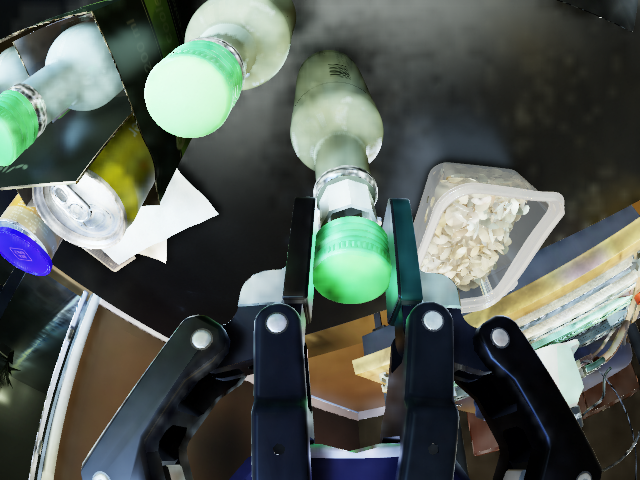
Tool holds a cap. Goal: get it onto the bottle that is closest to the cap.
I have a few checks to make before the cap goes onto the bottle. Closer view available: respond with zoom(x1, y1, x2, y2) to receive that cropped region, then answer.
zoom(290, 190, 420, 320)
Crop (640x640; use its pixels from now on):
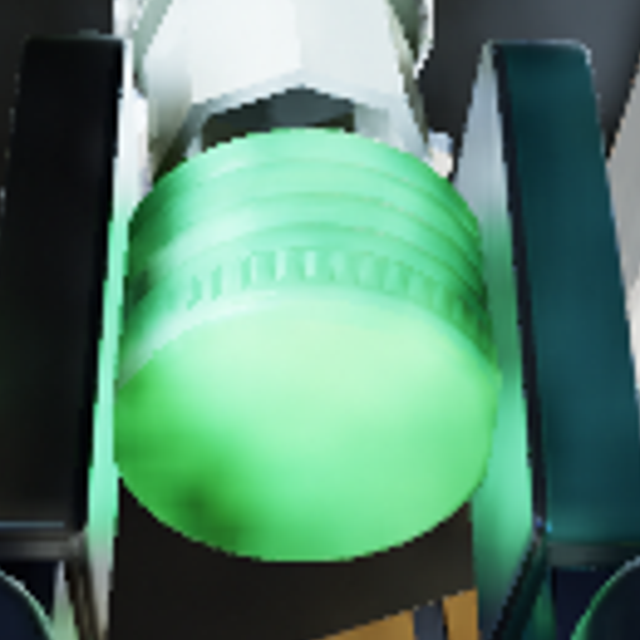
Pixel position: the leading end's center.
(300, 264)
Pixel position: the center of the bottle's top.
(293, 178)
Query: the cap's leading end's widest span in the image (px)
365
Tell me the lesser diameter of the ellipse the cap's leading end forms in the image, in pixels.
274
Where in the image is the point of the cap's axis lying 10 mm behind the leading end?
(304, 366)
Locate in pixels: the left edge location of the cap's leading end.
(119, 280)
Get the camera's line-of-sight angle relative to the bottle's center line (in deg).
45
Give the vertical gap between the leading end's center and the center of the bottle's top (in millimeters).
6.6
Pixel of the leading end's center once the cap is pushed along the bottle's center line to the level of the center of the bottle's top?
(292, 197)
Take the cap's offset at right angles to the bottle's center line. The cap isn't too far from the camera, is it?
Yes, it is.
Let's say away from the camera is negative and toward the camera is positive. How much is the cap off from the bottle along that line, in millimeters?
-1.8 mm
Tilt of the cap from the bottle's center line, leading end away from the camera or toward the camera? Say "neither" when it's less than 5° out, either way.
Away
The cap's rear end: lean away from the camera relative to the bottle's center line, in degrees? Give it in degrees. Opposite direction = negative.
-7
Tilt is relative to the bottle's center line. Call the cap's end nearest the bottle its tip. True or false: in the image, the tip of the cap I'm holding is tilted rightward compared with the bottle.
True
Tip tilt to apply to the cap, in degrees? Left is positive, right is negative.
+3°
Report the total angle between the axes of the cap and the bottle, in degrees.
7
